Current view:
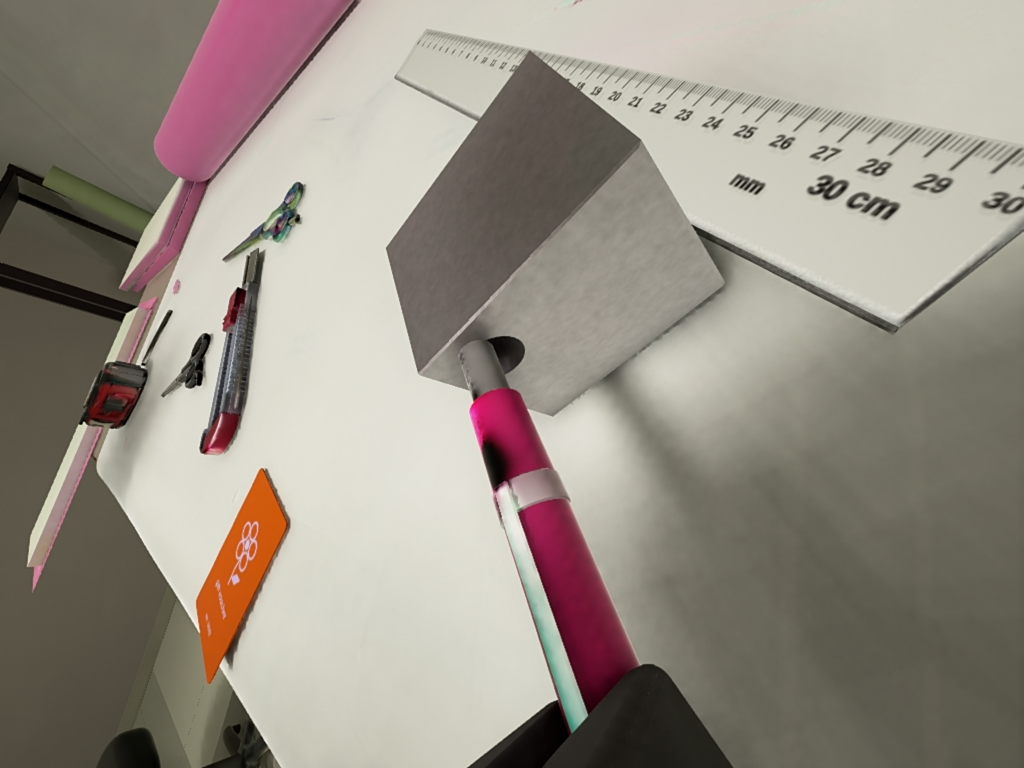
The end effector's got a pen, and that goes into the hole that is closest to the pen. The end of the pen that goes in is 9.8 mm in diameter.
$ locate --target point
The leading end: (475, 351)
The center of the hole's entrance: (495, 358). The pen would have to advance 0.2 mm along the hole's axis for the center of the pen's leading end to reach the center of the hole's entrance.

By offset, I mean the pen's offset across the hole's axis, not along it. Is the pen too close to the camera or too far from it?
Too close

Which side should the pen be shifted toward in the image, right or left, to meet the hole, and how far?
Right, 3.1 mm

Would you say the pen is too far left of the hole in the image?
Yes

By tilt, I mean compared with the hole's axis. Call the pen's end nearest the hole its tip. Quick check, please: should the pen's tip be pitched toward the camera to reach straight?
Yes

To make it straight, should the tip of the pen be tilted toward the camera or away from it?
The tip should be tilted 2° toward the camera.

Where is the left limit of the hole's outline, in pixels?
(465, 370)

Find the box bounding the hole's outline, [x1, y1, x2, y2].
[464, 335, 525, 379]

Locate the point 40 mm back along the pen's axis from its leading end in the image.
(555, 563)

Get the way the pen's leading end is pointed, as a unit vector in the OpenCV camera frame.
[-0.32, -0.75, 0.58]

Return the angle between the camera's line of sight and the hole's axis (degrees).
52 degrees

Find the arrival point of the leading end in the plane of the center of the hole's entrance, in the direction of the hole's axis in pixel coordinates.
(475, 350)

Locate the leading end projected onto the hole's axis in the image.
(495, 359)
